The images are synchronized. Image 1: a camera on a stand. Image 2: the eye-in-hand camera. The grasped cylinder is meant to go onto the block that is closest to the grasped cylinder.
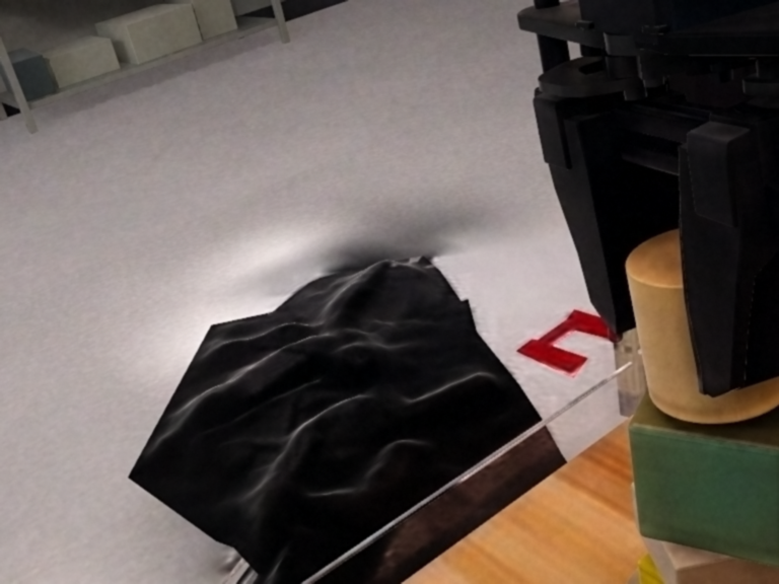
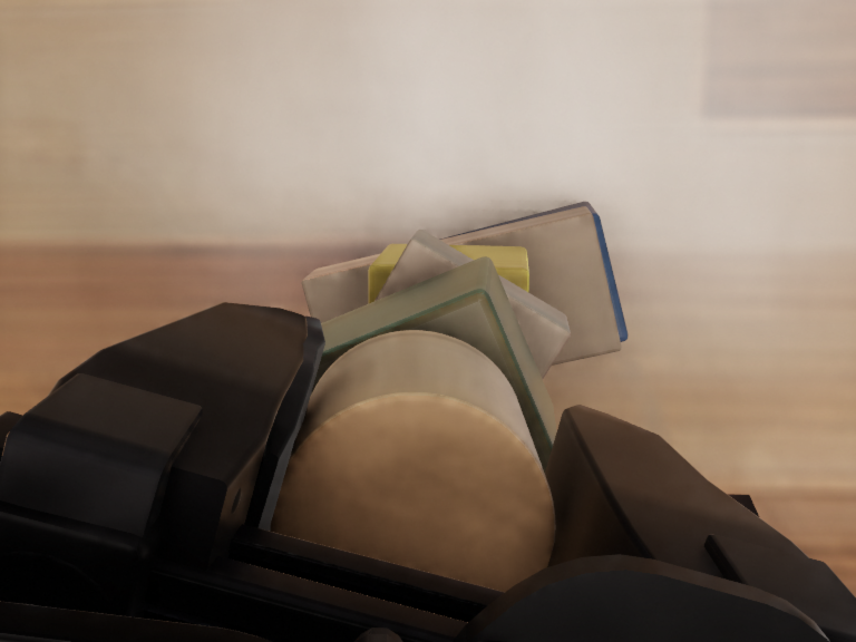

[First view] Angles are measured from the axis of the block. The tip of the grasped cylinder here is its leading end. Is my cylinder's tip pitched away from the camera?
No.
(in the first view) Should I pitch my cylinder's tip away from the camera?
Yes.
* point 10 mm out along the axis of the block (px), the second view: (409, 453)
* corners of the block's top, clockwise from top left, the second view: (268, 375), (484, 286), (566, 479), (354, 558)
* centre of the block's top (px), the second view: (417, 427)
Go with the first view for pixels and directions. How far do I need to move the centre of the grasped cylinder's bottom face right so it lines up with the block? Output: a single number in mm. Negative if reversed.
0
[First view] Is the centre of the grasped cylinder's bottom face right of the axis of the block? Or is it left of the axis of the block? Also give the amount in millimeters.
0 mm
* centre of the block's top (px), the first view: (718, 398)
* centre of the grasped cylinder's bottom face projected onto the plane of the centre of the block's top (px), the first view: (719, 397)
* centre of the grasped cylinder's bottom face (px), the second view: (413, 437)
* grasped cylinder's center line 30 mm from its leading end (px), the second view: (413, 530)
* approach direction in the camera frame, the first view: [0.21, 0.87, 0.45]
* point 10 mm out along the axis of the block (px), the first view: (715, 357)
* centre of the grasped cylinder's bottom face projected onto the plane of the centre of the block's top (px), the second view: (415, 430)
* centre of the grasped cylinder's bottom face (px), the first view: (719, 385)
